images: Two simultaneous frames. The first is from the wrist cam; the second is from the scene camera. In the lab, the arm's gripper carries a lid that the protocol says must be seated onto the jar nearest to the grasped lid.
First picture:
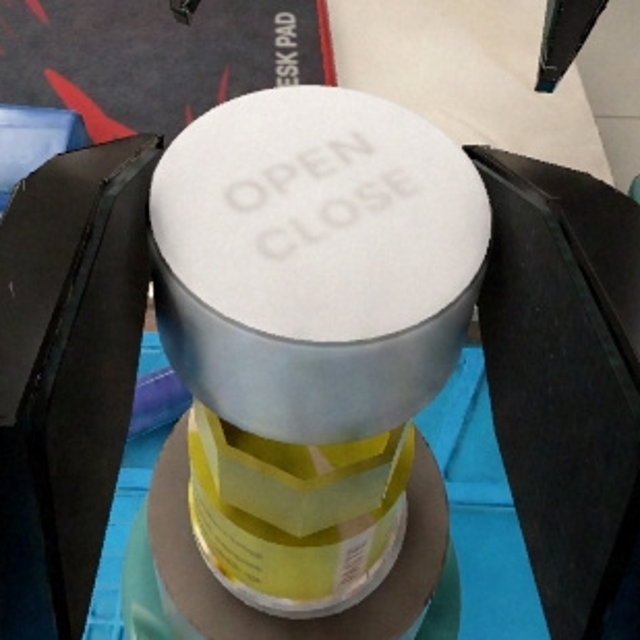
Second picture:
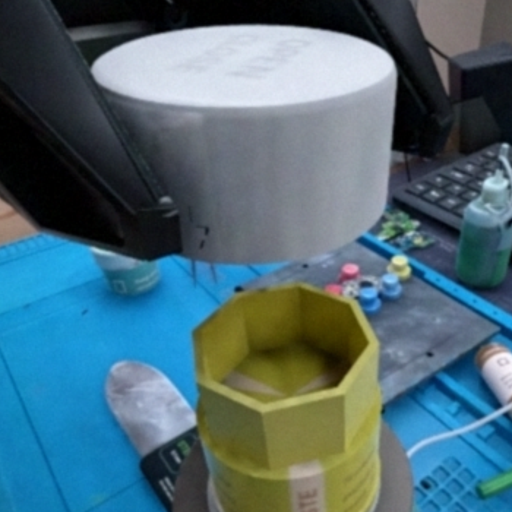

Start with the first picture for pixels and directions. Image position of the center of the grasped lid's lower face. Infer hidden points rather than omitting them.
[310, 298]

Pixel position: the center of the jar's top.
[305, 377]

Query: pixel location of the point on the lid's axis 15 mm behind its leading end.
[318, 208]

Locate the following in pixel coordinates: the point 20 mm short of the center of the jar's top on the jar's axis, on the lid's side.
[313, 290]

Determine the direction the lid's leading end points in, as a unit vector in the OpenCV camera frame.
[-0.02, 0.75, 0.66]

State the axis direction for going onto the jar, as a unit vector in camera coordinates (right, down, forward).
[-0.02, 0.73, 0.68]

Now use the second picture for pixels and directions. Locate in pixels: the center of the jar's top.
[284, 336]

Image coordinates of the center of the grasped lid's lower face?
[260, 192]

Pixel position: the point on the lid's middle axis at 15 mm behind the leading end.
[249, 76]

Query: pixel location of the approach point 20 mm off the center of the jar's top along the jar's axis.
[273, 227]

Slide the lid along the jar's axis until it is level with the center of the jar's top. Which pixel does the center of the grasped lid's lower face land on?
[274, 324]

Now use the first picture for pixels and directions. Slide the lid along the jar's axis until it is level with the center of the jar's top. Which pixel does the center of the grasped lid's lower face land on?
[300, 402]

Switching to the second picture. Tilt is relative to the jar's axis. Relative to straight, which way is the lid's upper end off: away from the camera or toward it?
Its upper end is off toward the camera.

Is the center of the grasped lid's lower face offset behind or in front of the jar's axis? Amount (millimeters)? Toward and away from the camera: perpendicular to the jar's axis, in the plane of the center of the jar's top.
Behind, 3.5 mm

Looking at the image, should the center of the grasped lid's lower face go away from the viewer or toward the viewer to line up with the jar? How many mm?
Toward, 3.5 mm

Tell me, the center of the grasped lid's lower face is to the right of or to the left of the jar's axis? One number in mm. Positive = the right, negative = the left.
-1.3

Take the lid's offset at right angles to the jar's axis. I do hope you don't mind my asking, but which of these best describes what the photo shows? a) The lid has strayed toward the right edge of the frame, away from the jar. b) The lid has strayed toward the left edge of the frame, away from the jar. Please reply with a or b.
b

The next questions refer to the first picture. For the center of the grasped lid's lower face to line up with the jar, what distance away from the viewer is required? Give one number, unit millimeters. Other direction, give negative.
3.7

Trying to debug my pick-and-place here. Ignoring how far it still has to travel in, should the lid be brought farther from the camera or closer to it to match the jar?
Farther
